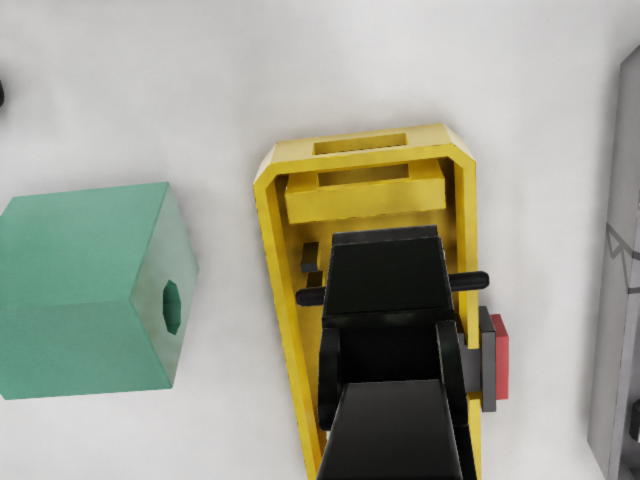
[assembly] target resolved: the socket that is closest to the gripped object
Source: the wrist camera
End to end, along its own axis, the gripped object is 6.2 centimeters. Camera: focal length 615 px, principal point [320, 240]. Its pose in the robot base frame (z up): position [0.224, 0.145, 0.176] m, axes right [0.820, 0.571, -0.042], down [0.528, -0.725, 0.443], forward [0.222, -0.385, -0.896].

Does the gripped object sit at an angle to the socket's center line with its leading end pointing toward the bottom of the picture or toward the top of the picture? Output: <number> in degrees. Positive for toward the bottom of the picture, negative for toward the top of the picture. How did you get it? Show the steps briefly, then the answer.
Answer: Leading end at [296, 298]
50 mm back along its center line: [450, 283]
If it were straight, that would be at [450, 285]
The difference has a component of 2.9 px toward the top of the picture
At about 3.14 px/mm, that's 2.9 / 3.14 = 0.9 mm
Its rear end leans asin(0.9 / 50) = 1° that way, so its leading end points toward the bottom of the picture
=> 1
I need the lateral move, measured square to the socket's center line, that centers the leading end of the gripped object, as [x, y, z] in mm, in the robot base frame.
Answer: [0.7, -0.7, -2.2]
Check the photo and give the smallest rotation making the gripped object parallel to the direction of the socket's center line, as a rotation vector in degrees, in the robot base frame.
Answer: [0, 0, -1]
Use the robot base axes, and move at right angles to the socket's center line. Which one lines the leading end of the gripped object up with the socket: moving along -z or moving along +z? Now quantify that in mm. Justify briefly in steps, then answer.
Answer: Move toward the bottom of the picture ≈ -0.3 mm, along [0.57, -0.64, 0.52]
Move to the far side ≈ 2.4 mm, along [0.34, -0.39, -0.86]
z: -0.3 × 0.52 + 2.4 × -0.86 = -2.2 mm
=> 2.2 mm -z
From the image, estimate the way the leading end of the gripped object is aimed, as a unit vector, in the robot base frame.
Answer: [-0.74, -0.68, 0.01]
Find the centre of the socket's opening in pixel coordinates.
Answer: [172, 307]
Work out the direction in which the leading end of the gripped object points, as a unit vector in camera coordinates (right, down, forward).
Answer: [-0.99, 0.11, 0.09]
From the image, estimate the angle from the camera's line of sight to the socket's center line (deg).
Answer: 71
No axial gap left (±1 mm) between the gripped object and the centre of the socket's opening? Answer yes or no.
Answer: no
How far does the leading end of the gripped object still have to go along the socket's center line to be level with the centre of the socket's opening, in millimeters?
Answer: 42.6 mm
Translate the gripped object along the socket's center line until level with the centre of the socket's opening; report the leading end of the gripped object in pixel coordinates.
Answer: [169, 308]
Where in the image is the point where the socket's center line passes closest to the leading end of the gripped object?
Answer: [297, 297]
